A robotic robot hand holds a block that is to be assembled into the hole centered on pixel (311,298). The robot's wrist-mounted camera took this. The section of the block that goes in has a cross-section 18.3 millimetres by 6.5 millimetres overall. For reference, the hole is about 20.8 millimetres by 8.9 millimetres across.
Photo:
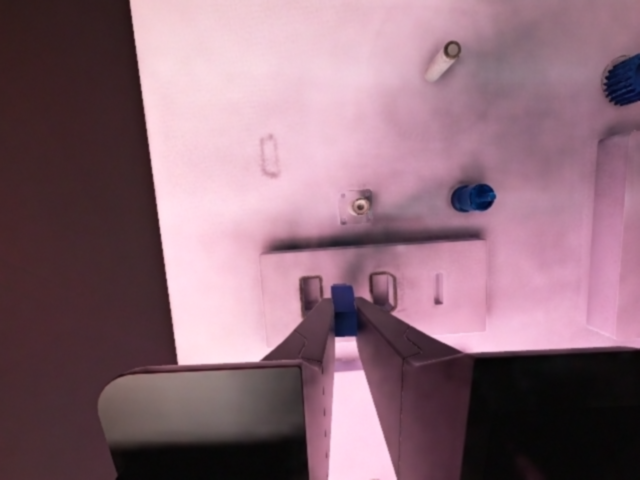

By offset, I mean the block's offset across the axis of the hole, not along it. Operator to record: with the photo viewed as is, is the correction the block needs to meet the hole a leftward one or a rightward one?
Leftward

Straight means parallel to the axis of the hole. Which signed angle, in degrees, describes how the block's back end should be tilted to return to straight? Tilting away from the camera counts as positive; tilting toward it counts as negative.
+3°
